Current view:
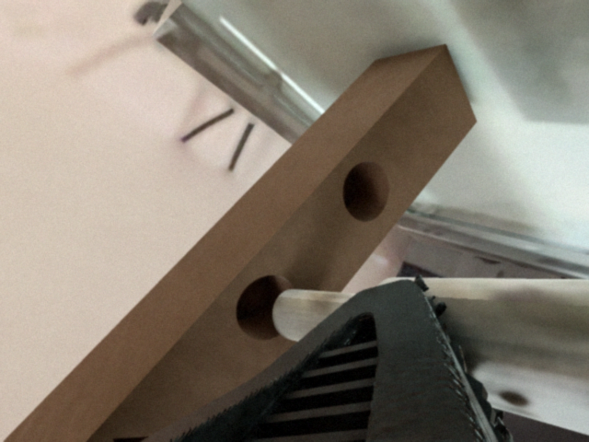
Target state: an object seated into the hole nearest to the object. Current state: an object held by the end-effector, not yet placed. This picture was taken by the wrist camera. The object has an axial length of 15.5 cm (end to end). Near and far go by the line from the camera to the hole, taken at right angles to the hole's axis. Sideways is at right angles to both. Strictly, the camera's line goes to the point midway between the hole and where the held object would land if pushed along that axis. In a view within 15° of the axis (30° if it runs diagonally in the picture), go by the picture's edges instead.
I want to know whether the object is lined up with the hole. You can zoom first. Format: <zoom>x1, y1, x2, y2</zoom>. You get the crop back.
<zoom>200, 200, 380, 380</zoom>
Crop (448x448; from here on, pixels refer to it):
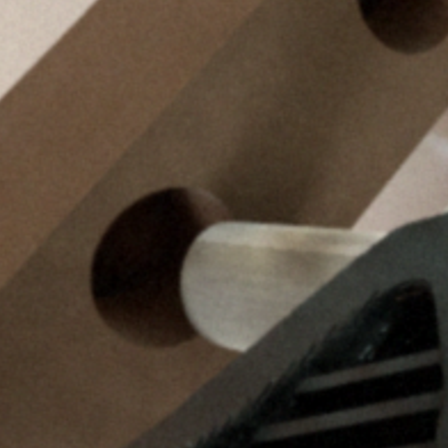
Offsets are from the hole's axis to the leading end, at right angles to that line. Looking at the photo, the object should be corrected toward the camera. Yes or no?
Yes
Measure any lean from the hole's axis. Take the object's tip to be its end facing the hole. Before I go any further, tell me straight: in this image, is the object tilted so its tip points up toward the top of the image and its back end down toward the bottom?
No
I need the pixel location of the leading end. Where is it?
(230, 284)
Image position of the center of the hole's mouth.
(168, 268)
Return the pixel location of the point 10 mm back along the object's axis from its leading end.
(277, 290)
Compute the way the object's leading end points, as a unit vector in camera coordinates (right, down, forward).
[-0.59, 0.10, 0.80]
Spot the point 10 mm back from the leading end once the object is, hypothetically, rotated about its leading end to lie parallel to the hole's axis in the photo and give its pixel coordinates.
(274, 311)
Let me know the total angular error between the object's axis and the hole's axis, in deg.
15
